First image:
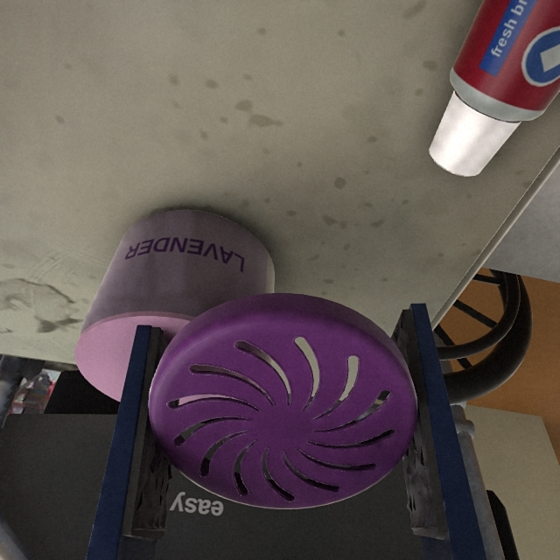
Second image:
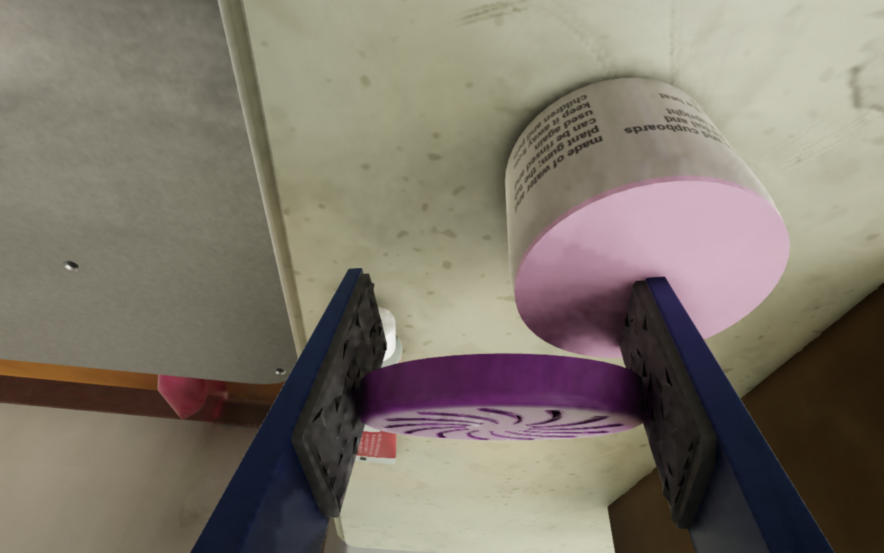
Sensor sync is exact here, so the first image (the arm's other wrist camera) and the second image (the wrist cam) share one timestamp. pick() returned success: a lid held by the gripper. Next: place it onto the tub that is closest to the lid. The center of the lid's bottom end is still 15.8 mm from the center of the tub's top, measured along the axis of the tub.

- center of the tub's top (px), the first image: x=173, y=374
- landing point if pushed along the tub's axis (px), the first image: x=284, y=348
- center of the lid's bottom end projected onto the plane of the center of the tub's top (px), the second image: x=494, y=333

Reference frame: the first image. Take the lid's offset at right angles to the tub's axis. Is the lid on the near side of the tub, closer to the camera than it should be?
Yes

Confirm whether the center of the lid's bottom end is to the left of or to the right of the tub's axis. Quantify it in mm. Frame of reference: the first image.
30.0 mm right

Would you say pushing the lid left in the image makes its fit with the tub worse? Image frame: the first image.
No
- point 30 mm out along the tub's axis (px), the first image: x=149, y=478
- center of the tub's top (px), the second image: x=643, y=286

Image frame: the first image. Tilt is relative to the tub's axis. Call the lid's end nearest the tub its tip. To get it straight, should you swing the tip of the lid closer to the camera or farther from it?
closer

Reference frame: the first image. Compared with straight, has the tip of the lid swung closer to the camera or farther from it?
farther
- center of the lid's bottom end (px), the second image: x=497, y=389
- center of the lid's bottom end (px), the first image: x=282, y=402
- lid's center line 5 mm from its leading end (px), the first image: x=282, y=417
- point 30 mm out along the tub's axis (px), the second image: x=686, y=412
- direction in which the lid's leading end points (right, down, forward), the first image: [0.03, -0.49, 0.87]
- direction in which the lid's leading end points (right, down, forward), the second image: [0.02, -0.91, 0.42]
